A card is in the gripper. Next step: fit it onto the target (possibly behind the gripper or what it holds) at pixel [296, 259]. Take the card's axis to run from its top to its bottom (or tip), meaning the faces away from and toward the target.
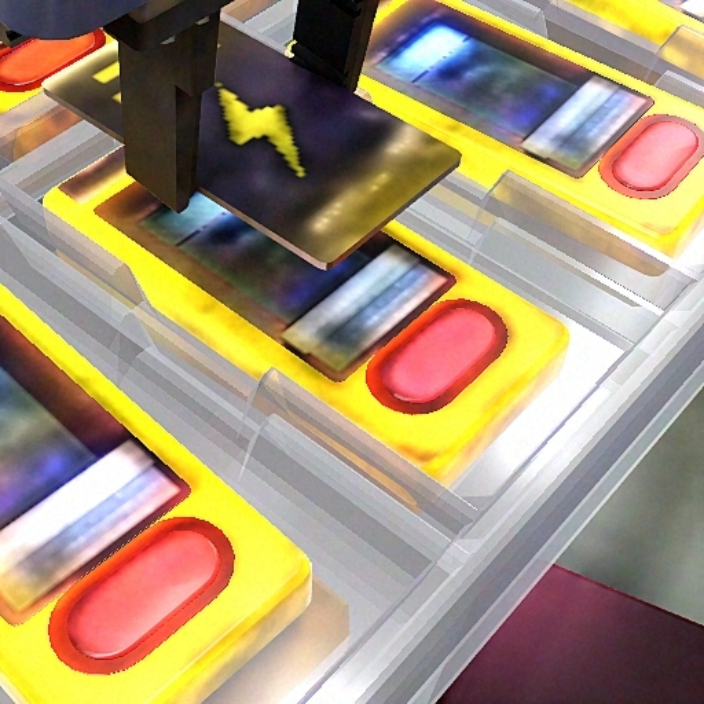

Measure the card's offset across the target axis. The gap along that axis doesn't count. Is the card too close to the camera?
No.
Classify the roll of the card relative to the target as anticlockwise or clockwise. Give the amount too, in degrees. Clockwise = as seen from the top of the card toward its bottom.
1° anticlockwise
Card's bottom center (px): (248, 125)
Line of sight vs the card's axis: 52°
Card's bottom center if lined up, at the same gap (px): (296, 151)
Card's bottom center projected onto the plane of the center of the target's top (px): (252, 234)
